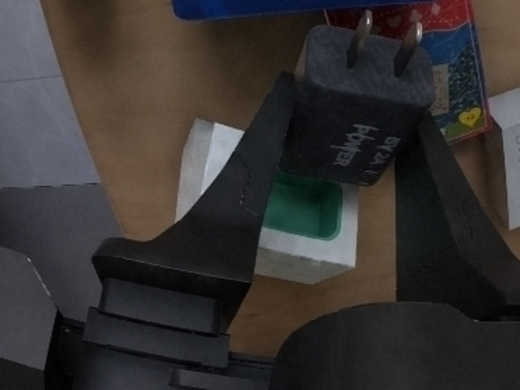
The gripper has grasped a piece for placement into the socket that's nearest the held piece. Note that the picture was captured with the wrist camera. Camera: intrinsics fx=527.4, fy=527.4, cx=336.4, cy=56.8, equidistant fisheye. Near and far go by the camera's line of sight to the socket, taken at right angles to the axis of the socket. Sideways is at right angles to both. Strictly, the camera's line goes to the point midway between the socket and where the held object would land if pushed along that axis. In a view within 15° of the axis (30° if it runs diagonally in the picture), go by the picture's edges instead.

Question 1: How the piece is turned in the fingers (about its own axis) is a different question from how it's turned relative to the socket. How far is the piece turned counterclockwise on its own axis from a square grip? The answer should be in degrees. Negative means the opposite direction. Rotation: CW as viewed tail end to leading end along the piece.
1

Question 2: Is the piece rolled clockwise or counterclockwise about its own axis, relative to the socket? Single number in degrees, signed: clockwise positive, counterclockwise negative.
-1

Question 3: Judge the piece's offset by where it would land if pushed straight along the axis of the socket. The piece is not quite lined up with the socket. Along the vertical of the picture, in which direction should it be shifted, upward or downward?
Downward

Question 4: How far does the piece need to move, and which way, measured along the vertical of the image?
4 mm toward the bottom

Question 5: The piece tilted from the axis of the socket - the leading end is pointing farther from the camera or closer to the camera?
farther

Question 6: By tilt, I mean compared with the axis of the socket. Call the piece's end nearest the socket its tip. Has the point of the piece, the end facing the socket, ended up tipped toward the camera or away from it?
Away from it

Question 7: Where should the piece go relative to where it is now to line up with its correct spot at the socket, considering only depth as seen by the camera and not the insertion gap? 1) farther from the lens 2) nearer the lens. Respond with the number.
2

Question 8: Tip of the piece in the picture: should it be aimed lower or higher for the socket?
higher

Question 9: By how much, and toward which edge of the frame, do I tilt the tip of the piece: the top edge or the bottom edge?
12° toward the top edge
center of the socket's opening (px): [291, 198]
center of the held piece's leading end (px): [327, 153]
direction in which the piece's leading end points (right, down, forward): [-0.27, 0.65, 0.71]
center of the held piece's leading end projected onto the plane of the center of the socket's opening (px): [298, 177]
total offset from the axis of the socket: 9 mm
